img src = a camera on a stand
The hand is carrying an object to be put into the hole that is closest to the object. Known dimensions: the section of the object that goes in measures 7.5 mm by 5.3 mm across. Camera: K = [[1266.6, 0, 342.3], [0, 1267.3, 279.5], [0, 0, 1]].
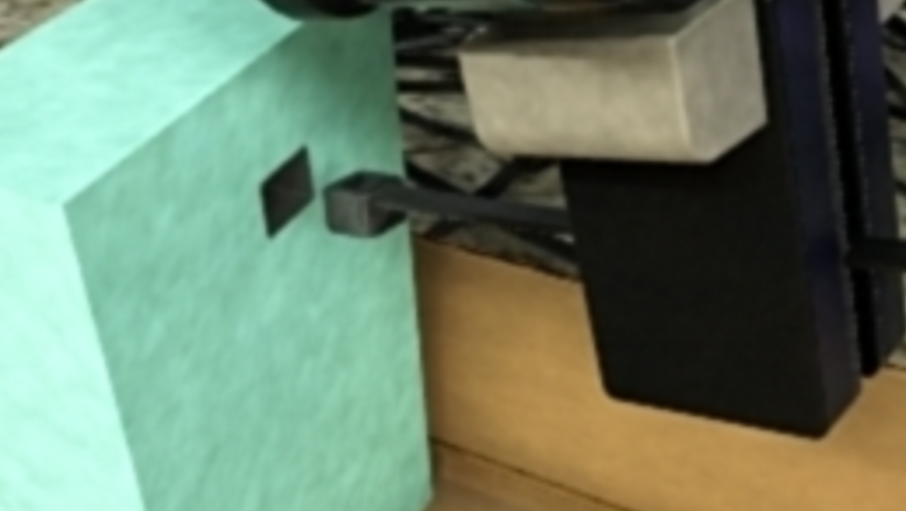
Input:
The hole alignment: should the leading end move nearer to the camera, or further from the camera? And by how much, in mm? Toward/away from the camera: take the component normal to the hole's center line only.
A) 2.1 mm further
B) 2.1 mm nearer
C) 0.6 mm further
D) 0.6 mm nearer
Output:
A

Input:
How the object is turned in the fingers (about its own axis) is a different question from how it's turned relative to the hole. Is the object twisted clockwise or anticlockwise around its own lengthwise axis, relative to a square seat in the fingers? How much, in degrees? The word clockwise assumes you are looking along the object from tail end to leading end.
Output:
5° clockwise

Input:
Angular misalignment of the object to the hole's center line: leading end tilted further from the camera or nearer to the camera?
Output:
Further

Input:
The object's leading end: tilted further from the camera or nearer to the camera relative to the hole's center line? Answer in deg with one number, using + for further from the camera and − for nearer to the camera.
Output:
14

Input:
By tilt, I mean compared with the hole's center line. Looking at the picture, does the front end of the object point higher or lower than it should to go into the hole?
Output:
lower

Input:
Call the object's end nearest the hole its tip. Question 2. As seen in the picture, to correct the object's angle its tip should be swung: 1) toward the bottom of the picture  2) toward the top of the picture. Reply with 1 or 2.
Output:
2

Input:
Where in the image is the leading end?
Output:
[340, 199]

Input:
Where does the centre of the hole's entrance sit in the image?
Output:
[287, 191]

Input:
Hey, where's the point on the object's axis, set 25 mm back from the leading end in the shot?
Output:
[527, 224]

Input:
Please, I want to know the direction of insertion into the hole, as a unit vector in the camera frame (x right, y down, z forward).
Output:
[-0.85, -0.23, 0.47]

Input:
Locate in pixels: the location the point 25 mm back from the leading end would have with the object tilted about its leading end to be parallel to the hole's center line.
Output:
[550, 247]

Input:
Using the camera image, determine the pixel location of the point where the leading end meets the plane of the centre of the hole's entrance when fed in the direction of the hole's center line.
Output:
[279, 185]

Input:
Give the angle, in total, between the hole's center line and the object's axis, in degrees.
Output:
14
